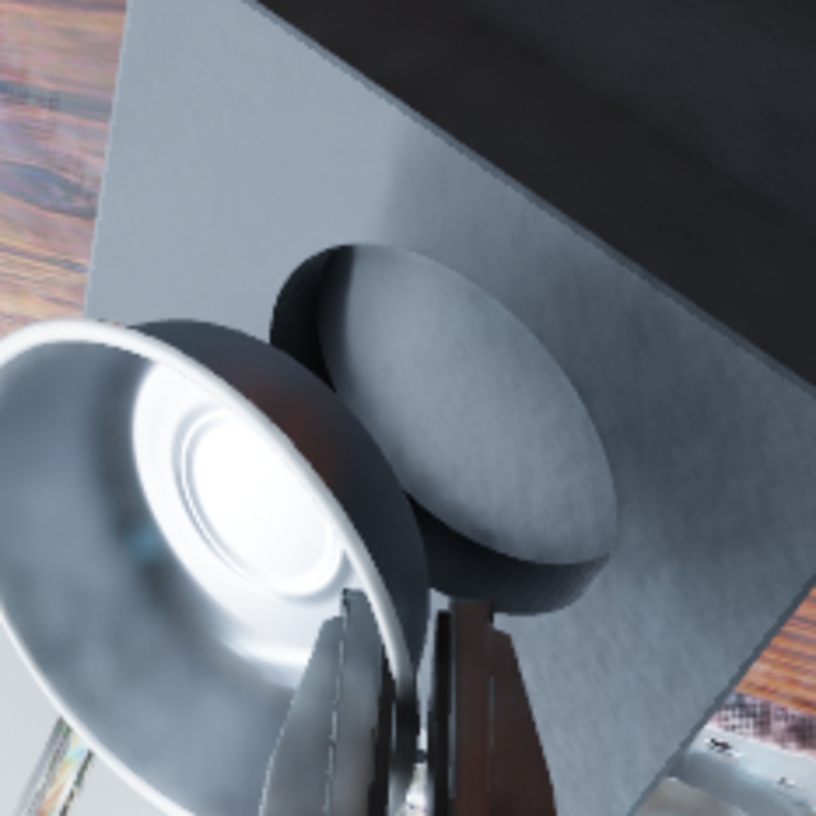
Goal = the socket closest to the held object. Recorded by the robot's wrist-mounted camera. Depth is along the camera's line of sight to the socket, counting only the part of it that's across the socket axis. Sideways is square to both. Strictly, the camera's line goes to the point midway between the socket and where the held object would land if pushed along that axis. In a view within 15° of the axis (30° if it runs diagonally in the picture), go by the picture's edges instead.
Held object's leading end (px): [262, 500]
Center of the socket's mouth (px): [426, 432]
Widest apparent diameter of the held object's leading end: 401 px
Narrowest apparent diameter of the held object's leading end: 247 px
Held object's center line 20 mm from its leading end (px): [166, 589]
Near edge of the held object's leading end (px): [358, 405]
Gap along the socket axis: 35 mm
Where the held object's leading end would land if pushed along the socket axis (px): [411, 366]

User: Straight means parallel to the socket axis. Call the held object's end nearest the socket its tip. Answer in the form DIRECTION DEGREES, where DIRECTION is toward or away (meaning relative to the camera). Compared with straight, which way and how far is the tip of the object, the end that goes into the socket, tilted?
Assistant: away 6.8

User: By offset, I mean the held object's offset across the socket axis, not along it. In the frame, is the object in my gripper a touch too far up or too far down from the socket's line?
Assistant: up

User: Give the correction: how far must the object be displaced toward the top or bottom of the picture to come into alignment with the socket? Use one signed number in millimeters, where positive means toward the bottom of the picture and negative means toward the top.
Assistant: +9 mm

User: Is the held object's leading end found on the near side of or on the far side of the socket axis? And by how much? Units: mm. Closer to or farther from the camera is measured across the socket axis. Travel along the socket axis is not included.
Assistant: Near side, 8 mm

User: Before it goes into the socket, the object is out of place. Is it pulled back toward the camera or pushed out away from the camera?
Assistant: Pulled back
